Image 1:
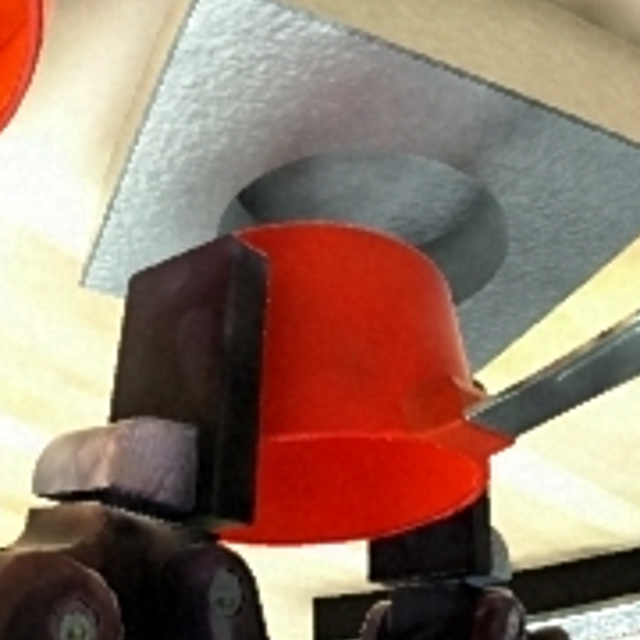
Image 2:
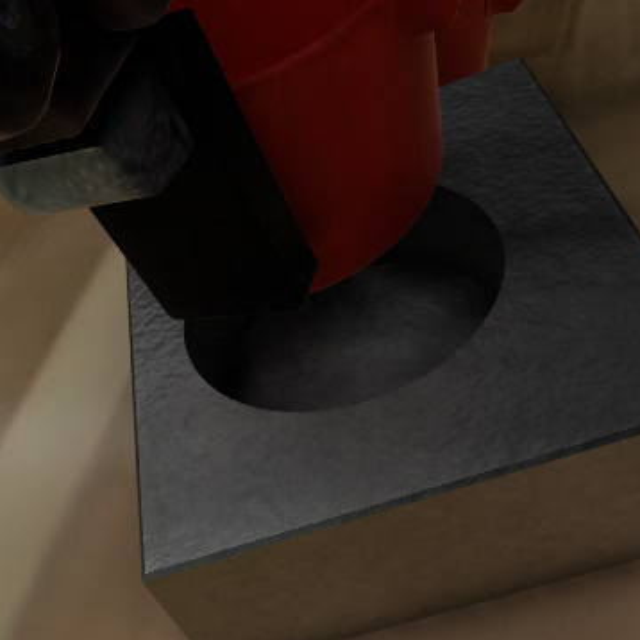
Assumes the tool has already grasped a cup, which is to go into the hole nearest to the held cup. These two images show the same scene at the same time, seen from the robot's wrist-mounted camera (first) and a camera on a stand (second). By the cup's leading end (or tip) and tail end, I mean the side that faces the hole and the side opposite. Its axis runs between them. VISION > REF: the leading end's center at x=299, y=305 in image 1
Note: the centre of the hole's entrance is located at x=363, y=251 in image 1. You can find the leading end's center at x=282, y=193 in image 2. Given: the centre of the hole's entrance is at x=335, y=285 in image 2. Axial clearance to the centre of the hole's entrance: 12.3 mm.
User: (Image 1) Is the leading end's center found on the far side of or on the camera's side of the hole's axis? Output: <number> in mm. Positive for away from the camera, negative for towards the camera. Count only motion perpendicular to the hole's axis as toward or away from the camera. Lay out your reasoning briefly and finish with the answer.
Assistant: Image 1: leading end at x=299, y=305, hole at x=363, y=251
Image 2: leading end at x=282, y=193, hole at x=335, y=285
Let g be the gap along the axis, d the offset away from image 1's camera, and s the offset to the right in image 1
s ≈ -11.1 mm
In image 1 it looks 9.0 mm out along the axis: 0.8 g + 0.59 d + 0.03 s = 9.0
In image 2 it looks -3.6 mm across the axis (right is positive): -0.92 d + 0.4 s = -3.6
Solving: g = 12.3 mm, d = -0.9 mm
So: -0.9
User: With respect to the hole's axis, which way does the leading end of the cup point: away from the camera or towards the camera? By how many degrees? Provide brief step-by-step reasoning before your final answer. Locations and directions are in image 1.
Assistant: Leading end at x=299, y=305
30 mm back along its center line: x=313, y=470
If it were straight, that would be at x=297, y=470
The difference has a component of 1.1 px away from the camera
At about 2.37 px/mm, that's 1.1 / 2.37 = 0.5 mm
Its tail end leans asin(0.5 / 30) = 1° that way, so its leading end points towards the camera
So: 1° towards
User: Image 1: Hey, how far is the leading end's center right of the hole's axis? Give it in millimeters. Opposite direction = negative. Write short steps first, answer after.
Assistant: Leading end at x=299, y=305, hole at x=363, y=251
Gap along the axis ≈ 12.3 mm
Pushed straight in, it lands at x=301, y=247
Its miss has a component of 61.8 px left
Scale that way ≈ 5.56 px/mm
Offset = 61.8 / 5.56 = 11.1 mm
So: -11.1
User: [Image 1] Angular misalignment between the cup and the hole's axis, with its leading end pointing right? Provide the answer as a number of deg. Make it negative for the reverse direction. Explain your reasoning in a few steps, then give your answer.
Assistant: Leading end at x=299, y=305
30 mm back along its center line: x=313, y=470
If it were straight, that would be at x=297, y=470
The difference has a component of 16.1 px right
At about 6.59 px/mm, that's 16.1 / 6.59 = 2.4 mm
Its tail end leans asin(2.4 / 30) = 5° that way, so its leading end points left
So: -5
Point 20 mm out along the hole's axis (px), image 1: x=366, y=347
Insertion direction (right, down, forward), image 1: [-0.07, -0.75, 0.66]
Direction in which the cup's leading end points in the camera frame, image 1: [-0.15, -0.76, 0.64]
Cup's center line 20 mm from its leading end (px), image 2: x=246, y=79
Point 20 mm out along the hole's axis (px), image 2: x=302, y=179
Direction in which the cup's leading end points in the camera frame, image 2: [0.28, 0.50, 0.82]
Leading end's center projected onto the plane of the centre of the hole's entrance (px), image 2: x=303, y=254
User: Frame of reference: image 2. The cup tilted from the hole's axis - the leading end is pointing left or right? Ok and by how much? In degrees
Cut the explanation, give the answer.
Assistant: 1° left
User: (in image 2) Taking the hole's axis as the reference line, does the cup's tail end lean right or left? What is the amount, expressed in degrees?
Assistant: 1° right
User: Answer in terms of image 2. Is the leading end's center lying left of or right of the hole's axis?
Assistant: Left
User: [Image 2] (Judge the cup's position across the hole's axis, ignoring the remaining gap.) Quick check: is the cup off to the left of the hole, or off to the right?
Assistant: It's off to the left.
